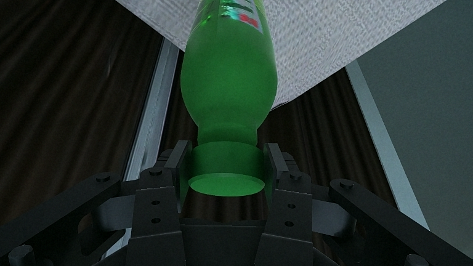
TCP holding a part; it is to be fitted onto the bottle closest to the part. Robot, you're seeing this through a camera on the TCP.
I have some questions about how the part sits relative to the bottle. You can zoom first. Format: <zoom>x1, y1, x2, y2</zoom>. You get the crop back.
<zoom>160, 100, 270, 210</zoom>
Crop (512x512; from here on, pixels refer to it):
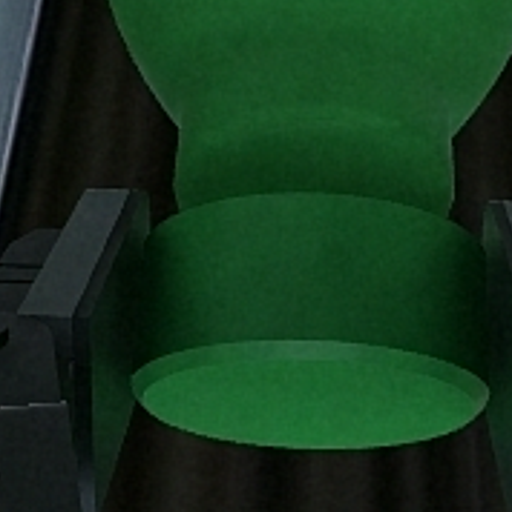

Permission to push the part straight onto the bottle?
No. Tilt the part's back end 14° toward the viewer, pivoting on its leading end. Then slide it straight on.

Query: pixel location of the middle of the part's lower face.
(315, 262)

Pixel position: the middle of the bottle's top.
(313, 209)

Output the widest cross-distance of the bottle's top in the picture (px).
274

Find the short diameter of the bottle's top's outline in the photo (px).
167

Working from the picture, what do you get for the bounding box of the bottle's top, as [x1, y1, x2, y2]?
[176, 119, 450, 286]

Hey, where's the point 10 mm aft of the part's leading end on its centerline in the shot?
(312, 344)

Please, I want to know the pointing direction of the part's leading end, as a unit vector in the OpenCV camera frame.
[0.02, -0.90, 0.44]

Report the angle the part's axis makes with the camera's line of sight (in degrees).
69

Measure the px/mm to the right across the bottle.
8.3

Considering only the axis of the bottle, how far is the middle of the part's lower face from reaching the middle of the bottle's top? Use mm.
8 mm

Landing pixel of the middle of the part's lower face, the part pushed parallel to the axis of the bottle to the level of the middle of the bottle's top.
(316, 208)
